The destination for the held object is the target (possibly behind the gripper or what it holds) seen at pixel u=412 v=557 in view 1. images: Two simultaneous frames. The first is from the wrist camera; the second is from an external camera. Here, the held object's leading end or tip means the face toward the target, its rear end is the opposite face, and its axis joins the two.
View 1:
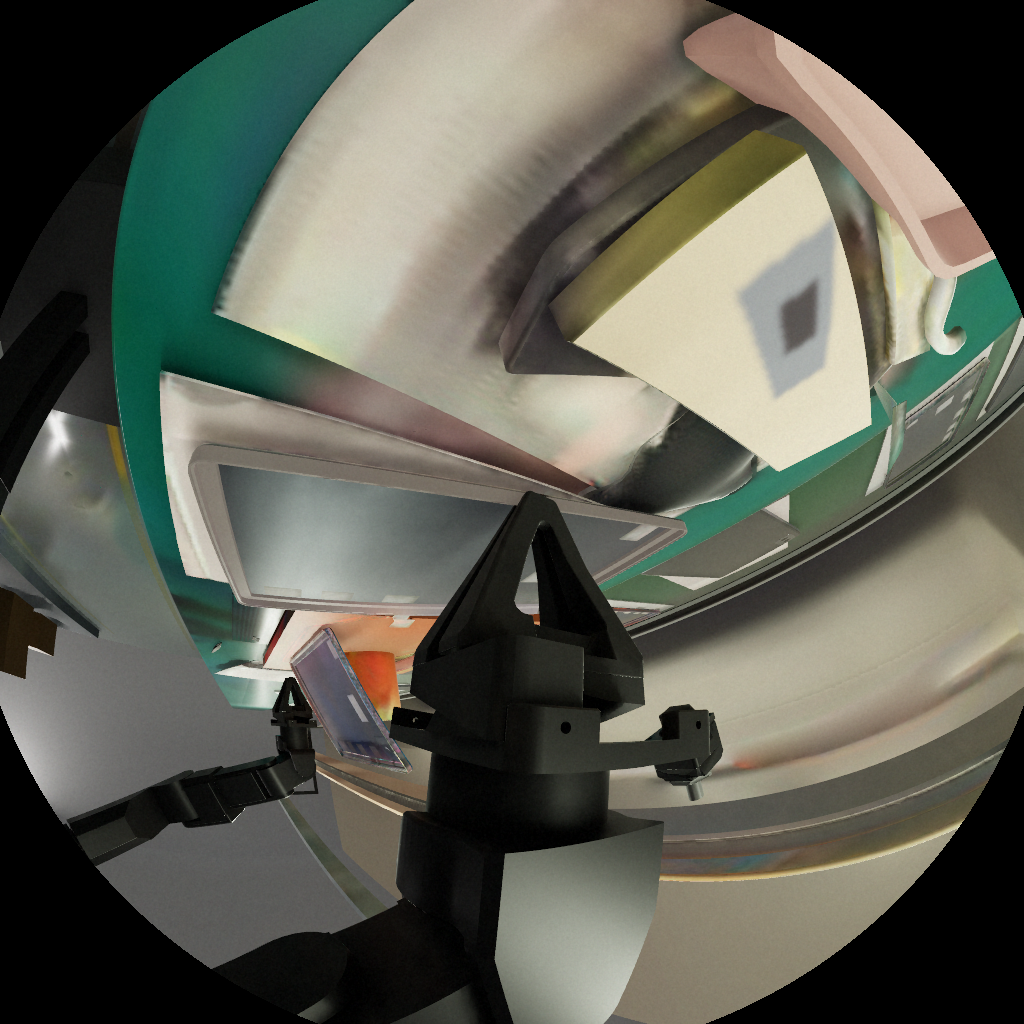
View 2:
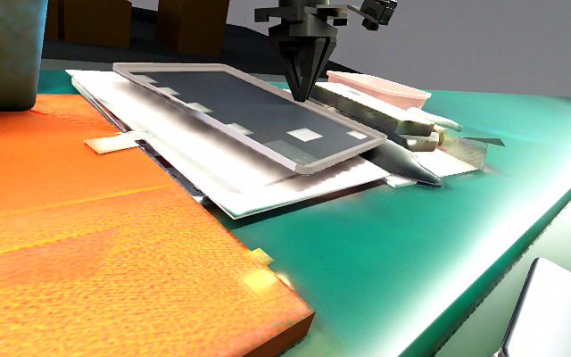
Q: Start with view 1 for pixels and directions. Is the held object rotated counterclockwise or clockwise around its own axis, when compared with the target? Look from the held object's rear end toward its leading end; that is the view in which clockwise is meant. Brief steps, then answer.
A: Across its leading end, its midline runs from [221, 543] to [602, 570]
Matched to the target, that would run from [218, 527] to [586, 579]
So it's rolled about 9° counterclockwise
Final answer: Counterclockwise

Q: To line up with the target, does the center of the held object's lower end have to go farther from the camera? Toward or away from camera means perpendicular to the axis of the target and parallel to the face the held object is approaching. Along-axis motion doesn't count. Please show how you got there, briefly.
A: View 1: leading end at [445, 564], target at [412, 557]
View 2: leading end at [250, 107], target at [222, 119]
Let g be the gap along the axis, d the offset away from view 1's camera, and s the offset to the right in view 1
s ≈ 20.4 mm
In view 1 it looks 5.4 mm out along the axis: 0.91 g + 0.4 d - 0.02 s = 5.4
In view 2 it looks 18.7 mm out along the axis: 0.95 g - 0.3 d - 0.12 s = 18.7
Solving: g = 15.6 mm, d = -21.0 mm
Final answer: Yes

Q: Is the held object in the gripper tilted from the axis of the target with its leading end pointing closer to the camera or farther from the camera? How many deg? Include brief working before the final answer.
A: If it were straight, the held object would be seen about 68° from end-on
It's seen about 68° from end-on
Its rear end leans 68 - 68 = 0°
Final answer: 0 deg

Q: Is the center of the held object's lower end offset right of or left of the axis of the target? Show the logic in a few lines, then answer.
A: Leading end at [445, 564], target at [412, 557]
Gap along the axis ≈ 15.6 mm
Pushed straight on, it lands at [443, 540]
Its miss has a component of 32.4 px right
Scale that way ≈ 1.59 px/mm
Offset = 32.4 / 1.59 = 20.4 mm
Final answer: Right
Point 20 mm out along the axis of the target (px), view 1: [414, 586]
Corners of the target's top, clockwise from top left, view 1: [153, 370], [665, 526], [504, 611], [185, 575]
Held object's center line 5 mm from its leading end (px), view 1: [446, 572]
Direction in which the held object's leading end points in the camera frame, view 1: [-0.17, -0.87, 0.47]
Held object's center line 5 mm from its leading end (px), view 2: [251, 103]
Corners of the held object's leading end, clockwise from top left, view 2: [109, 70], [223, 69], [386, 143], [302, 179]
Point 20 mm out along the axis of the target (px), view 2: [226, 101]
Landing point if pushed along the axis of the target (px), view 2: [247, 121]

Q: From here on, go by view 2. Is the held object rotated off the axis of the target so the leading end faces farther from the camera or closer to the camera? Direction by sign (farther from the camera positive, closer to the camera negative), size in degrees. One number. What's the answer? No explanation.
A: 1

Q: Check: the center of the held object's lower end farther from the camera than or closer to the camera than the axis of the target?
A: Farther

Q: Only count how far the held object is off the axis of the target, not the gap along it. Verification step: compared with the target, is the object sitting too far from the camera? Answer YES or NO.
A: YES
